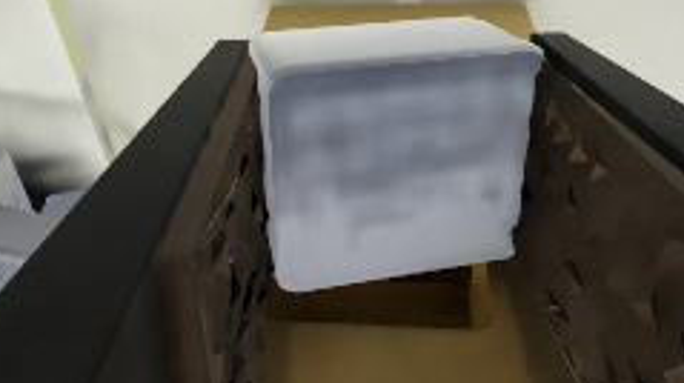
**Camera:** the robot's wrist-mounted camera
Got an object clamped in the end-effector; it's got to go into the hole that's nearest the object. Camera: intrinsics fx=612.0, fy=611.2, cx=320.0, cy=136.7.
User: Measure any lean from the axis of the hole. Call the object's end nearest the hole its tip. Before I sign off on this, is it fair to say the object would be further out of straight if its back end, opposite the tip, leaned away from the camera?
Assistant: Yes

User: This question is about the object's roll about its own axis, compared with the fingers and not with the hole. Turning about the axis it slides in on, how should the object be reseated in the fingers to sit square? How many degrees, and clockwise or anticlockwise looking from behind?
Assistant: 14 degrees clockwise

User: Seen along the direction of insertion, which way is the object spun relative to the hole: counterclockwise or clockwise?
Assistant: It's spun counterclockwise.

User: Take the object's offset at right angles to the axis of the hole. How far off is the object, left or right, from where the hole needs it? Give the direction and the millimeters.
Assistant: 3.3 mm right

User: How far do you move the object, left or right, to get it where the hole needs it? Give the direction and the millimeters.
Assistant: 3.3 mm left

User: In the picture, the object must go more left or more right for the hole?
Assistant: More left
